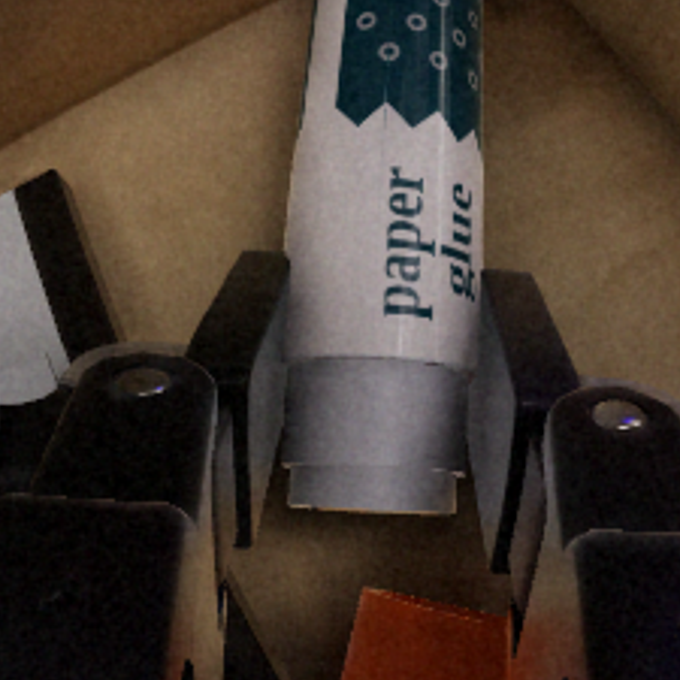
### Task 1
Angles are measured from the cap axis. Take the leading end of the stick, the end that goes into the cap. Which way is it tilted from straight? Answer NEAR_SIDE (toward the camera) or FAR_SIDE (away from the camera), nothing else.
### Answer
FAR_SIDE

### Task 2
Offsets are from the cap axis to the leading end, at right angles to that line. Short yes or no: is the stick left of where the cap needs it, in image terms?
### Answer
Yes

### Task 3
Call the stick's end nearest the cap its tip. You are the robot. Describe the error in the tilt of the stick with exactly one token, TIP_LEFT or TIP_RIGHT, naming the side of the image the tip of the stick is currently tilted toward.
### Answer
TIP_RIGHT

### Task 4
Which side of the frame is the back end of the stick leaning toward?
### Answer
Left

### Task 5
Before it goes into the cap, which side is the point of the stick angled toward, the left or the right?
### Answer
It's angled toward the right.
